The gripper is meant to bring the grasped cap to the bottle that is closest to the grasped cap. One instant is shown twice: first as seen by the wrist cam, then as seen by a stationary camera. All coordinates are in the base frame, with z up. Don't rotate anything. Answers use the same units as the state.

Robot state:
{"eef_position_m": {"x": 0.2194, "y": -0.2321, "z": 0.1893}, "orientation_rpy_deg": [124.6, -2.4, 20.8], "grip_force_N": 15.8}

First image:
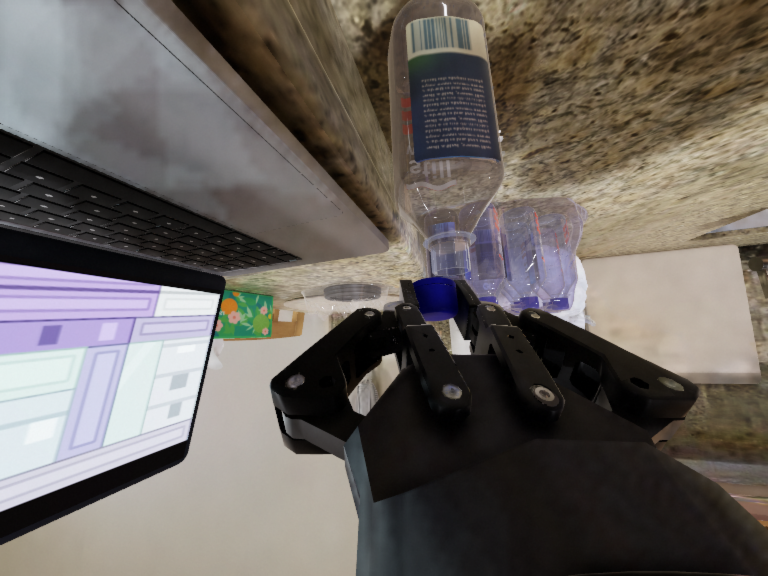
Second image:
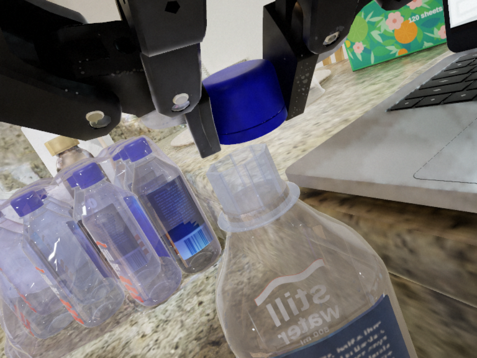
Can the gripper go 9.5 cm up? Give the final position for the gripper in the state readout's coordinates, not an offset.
{"x": 0.2194, "y": -0.2321, "z": 0.2843}
